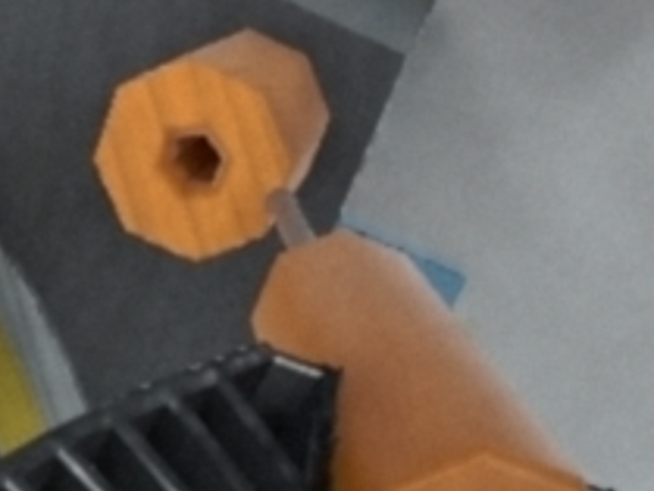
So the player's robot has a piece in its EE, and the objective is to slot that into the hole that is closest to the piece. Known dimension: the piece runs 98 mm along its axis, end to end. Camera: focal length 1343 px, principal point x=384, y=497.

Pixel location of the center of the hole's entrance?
x=192, y=162

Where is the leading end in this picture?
x=278, y=200

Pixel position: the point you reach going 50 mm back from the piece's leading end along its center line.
x=342, y=321

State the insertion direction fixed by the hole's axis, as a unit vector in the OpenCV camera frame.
[0.06, -0.39, 0.92]

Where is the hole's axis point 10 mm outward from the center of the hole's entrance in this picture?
x=175, y=176

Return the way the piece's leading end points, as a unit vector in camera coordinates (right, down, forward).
[-0.18, -0.40, 0.90]

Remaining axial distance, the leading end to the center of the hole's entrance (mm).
Can't tell exactly when looking along the axis: roughly 0 to 16 mm. A side view would help.

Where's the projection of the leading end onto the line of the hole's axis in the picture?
x=188, y=166

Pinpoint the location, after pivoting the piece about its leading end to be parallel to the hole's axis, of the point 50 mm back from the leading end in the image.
x=198, y=314

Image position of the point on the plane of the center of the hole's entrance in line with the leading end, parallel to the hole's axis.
x=282, y=195

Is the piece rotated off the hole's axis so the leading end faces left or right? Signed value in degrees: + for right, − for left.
-14

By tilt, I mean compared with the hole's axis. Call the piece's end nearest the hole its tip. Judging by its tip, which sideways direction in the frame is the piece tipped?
Left

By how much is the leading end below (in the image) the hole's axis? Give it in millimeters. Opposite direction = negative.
3.8

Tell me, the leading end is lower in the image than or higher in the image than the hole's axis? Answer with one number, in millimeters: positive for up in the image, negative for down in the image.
-3.8

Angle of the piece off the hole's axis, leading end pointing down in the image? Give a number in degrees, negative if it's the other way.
-1
